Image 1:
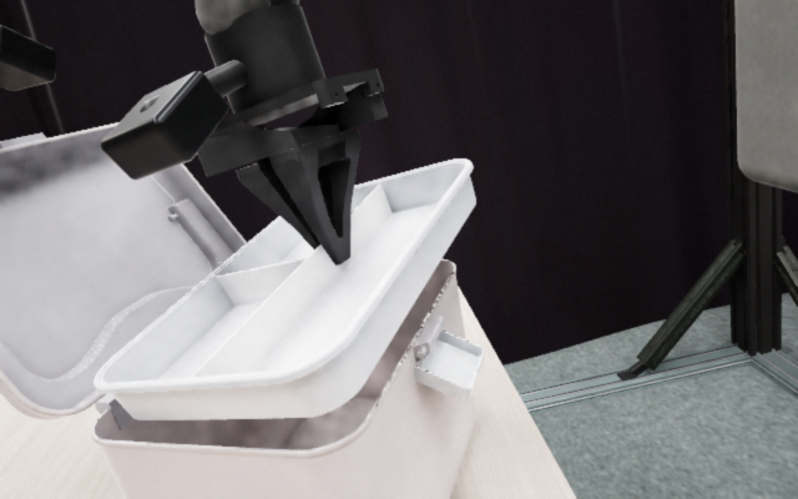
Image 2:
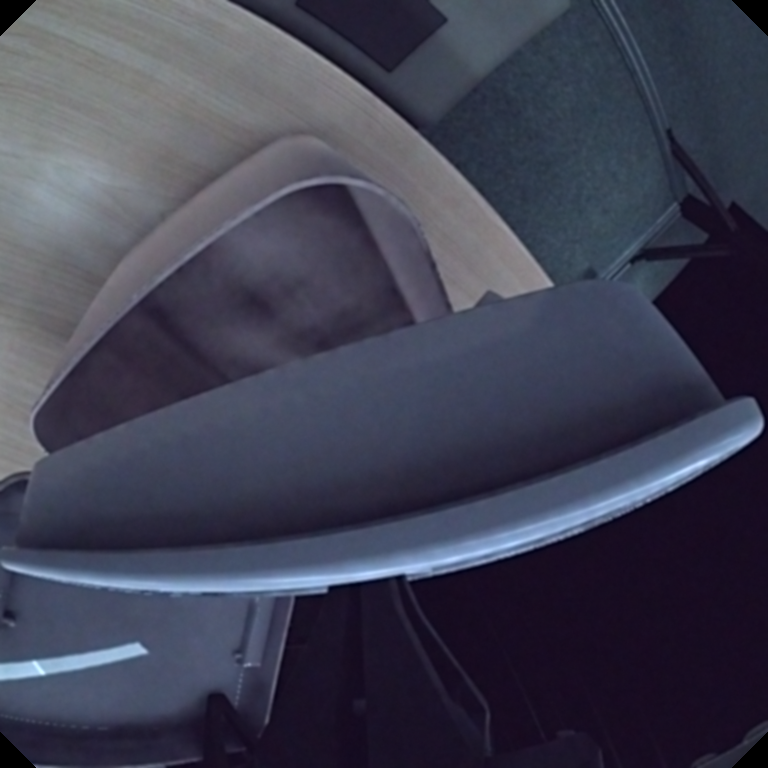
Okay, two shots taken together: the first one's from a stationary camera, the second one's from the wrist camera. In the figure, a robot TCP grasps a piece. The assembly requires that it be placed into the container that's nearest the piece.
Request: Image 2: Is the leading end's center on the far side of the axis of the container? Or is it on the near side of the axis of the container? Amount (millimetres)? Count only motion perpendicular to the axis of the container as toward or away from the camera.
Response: 7.9 mm to the near side

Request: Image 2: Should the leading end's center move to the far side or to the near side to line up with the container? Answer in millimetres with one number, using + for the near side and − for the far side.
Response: -7.9

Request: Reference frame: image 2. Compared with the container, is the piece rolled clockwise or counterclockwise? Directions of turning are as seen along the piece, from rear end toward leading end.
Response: clockwise

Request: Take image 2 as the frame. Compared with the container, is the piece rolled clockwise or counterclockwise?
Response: clockwise

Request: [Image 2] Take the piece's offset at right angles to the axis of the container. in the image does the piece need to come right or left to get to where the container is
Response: left

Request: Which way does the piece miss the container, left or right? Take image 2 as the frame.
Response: right

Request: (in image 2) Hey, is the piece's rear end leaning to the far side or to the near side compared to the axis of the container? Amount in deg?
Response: 10° to the far side

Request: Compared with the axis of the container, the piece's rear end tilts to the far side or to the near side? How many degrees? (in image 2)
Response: 10° to the far side

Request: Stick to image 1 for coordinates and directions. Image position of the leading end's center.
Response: (324, 294)

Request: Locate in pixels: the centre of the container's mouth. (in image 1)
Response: (302, 331)

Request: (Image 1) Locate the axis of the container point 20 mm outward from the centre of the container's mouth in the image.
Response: (293, 302)

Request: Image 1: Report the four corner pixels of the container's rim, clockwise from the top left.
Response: (72, 438), (280, 271), (460, 257), (345, 453)

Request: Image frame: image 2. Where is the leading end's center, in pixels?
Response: (379, 513)

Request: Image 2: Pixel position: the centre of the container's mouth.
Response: (319, 480)

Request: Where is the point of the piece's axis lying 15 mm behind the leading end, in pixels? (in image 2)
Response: (386, 550)

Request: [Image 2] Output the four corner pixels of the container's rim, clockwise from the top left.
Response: (17, 435), (377, 142), (505, 483), (310, 563)

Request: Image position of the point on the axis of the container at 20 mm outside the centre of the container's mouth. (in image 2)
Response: (327, 522)

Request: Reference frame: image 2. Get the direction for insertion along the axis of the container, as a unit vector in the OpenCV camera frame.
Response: [-0.26, -0.71, 0.65]

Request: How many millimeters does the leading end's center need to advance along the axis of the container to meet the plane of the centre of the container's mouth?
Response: 24.6 mm

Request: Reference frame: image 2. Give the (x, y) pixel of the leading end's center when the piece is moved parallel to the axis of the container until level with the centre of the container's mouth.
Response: (364, 461)

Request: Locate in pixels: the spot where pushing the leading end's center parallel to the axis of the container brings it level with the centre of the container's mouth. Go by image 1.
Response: (334, 331)

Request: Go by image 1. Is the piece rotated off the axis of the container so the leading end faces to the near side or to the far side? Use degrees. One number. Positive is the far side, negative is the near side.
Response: 1
